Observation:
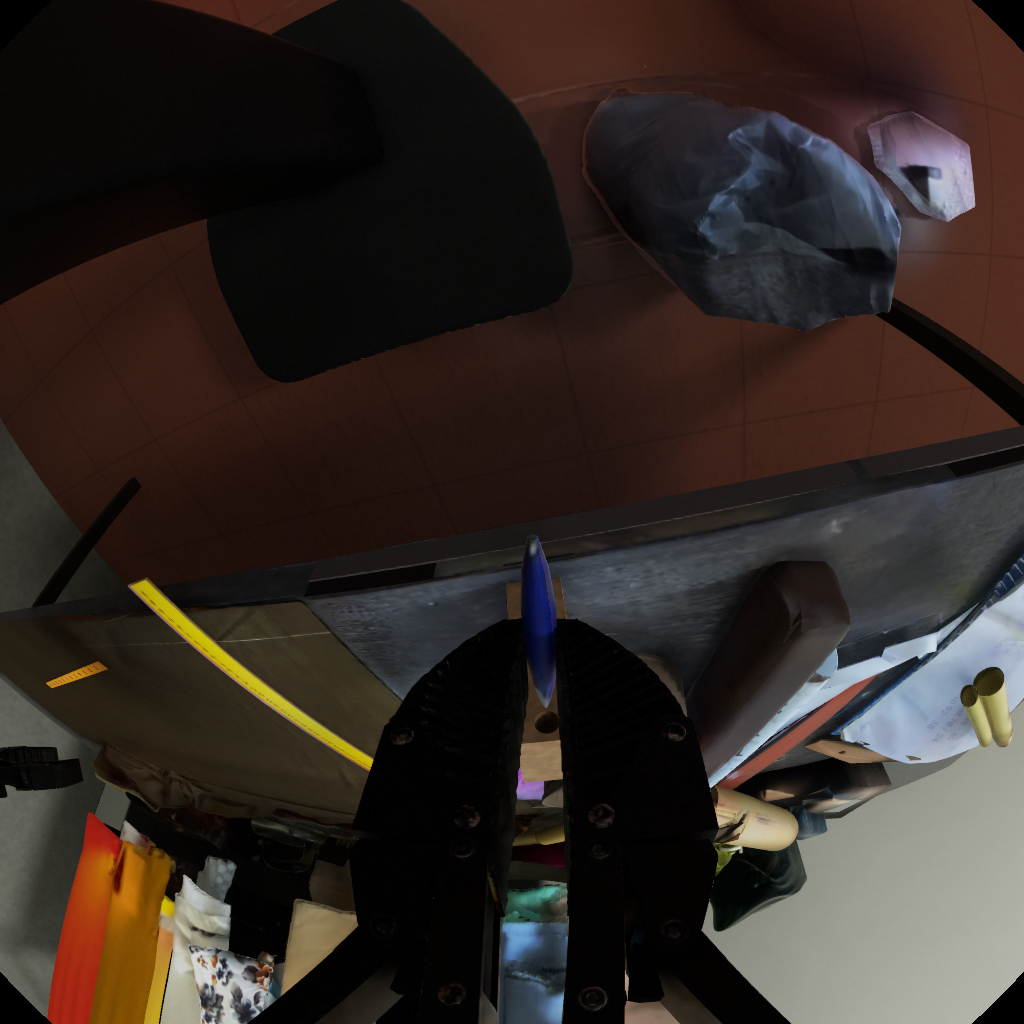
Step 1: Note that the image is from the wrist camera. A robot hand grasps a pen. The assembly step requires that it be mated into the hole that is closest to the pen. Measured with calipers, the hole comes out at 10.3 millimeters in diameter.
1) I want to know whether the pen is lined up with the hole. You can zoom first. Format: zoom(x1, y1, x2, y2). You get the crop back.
zoom(490, 660, 620, 790)
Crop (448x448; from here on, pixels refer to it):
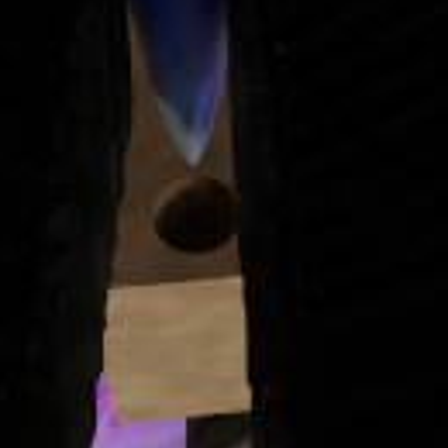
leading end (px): (192, 159)
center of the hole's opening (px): (196, 214)
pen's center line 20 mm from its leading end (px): (186, 71)
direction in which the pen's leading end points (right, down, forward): [0.09, 0.75, 0.66]
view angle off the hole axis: 24°
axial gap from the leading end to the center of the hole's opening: 22.6 mm
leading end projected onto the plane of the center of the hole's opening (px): (199, 241)

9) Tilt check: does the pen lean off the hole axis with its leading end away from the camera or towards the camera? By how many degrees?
1° away

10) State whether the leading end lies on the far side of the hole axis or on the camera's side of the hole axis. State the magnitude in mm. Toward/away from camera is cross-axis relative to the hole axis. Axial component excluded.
3.6 mm to the camera's side

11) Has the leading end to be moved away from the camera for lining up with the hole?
yes

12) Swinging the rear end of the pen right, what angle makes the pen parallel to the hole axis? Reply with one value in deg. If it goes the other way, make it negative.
0
